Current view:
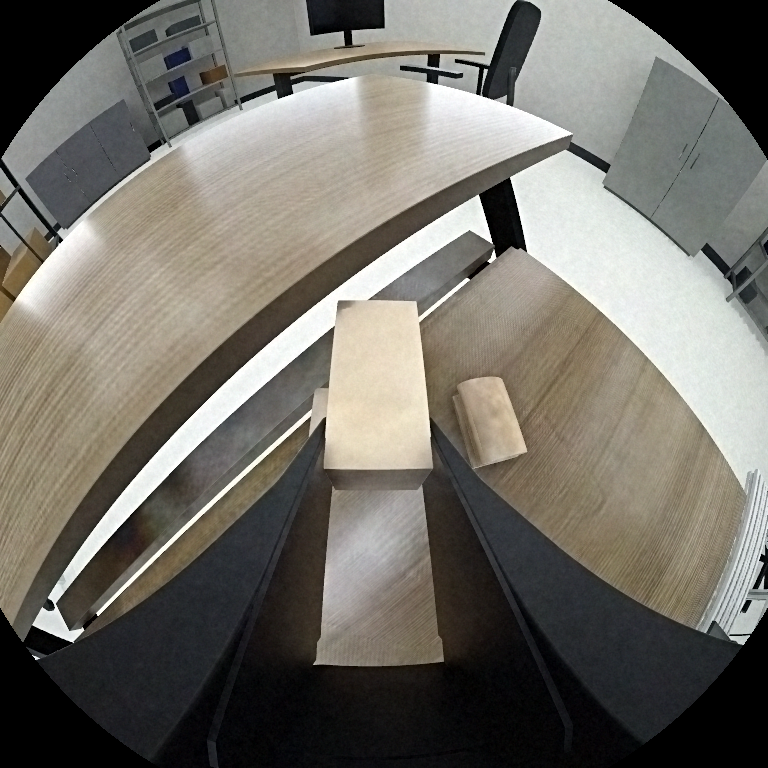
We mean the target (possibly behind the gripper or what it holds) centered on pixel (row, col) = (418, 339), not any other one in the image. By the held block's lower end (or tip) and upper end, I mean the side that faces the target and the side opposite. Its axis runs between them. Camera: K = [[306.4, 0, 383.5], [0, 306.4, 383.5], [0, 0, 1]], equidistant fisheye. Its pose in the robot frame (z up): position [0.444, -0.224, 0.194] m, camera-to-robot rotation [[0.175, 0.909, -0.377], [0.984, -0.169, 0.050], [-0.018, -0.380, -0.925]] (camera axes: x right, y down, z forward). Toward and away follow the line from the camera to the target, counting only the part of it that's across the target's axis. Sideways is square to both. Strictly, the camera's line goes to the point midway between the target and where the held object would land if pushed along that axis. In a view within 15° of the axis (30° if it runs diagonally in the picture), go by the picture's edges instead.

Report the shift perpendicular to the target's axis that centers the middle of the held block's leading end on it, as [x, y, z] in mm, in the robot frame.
[-6.5, -16.8, 0.0]
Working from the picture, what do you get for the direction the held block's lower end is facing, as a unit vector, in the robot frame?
[0.14, -0.08, -0.99]
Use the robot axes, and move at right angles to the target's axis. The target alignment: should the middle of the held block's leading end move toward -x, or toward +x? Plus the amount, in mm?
-x, 6 mm
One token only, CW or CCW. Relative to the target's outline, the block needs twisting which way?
CW
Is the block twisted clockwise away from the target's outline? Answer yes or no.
No
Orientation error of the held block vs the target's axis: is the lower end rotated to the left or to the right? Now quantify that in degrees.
left, 6 degrees
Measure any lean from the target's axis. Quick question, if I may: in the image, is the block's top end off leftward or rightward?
It is off 6° rightward.
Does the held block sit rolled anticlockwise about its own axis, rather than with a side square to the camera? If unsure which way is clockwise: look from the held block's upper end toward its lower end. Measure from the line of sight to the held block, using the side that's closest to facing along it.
yes
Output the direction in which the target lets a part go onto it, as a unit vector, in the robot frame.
[0.00, 0.00, -1.00]
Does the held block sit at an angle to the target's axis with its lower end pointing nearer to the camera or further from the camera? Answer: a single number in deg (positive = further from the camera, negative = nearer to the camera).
-7
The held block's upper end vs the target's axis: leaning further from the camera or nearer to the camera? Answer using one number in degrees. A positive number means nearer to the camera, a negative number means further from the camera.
-7
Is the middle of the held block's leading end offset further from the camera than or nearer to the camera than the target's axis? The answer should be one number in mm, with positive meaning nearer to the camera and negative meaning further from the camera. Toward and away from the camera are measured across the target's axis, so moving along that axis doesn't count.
+10
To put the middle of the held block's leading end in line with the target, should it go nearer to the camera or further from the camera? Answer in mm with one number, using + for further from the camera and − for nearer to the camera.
+10
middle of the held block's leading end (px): [376, 411]
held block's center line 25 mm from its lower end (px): [377, 376]
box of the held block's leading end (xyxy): [335, 347, 418, 490]
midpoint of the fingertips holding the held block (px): [373, 423]
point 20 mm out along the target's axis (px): [332, 405]
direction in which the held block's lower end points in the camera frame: [-0.04, 0.52, 0.86]
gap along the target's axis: 22 mm
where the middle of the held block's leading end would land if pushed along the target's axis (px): [378, 426]
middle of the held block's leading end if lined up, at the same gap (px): [331, 403]
